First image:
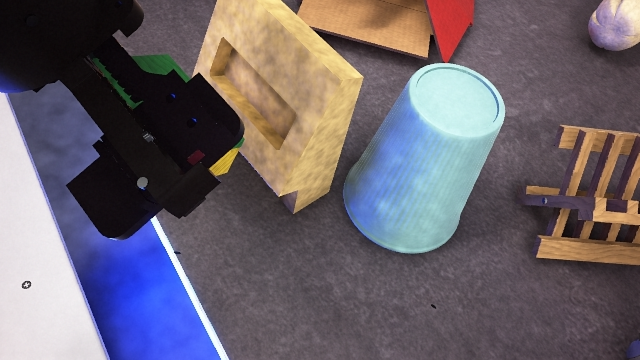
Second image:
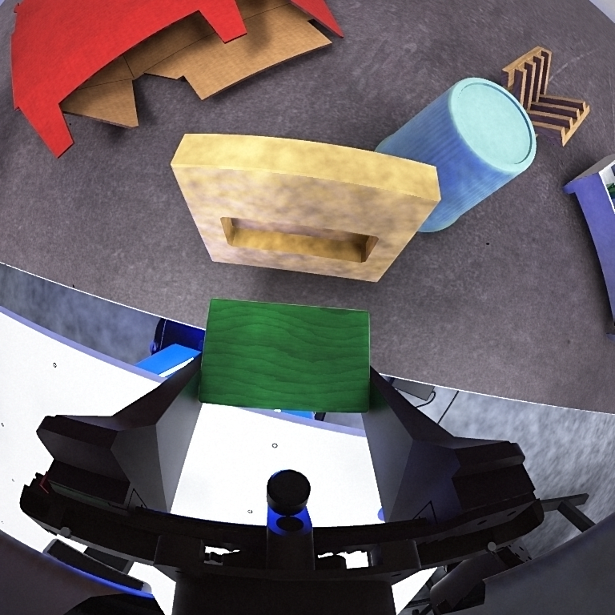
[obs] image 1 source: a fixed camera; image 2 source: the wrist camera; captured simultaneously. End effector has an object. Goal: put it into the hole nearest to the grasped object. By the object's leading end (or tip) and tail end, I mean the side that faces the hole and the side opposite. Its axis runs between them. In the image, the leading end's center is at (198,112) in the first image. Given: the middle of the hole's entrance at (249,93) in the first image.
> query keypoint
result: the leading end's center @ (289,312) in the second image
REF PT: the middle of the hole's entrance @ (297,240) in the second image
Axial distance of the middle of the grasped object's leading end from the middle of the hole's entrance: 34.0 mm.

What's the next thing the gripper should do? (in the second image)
Swing the object's tail end 3.3° to the left and 2.2° away from the viewer, pivoting on its leading end. Shift the object 9.2 mm toward the viewer. Then slide it straight in.
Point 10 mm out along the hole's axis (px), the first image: (236,94)
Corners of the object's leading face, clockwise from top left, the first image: (168,52), (247,138), (228,173), (155,89)
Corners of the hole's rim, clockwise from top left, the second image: (219,216), (380,237), (364,263), (228,245)
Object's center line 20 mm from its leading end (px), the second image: (286,353)
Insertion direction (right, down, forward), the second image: [0.11, -0.95, 0.29]
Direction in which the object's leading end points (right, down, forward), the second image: [0.05, -0.94, 0.33]
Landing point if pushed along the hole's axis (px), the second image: (297,249)
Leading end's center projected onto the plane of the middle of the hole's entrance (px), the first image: (244,105)

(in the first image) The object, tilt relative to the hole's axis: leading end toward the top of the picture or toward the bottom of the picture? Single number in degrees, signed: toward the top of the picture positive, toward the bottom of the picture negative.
0.8

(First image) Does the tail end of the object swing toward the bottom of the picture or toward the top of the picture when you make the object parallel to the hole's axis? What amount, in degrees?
Up, 0.8°

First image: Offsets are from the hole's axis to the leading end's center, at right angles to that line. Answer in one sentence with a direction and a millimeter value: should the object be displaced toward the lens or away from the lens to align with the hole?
It should be displaced 6.2 mm toward the lens.

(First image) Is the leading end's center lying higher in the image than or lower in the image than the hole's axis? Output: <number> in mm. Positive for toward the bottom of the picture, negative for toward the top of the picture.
6.7

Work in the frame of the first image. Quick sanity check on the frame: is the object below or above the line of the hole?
Below
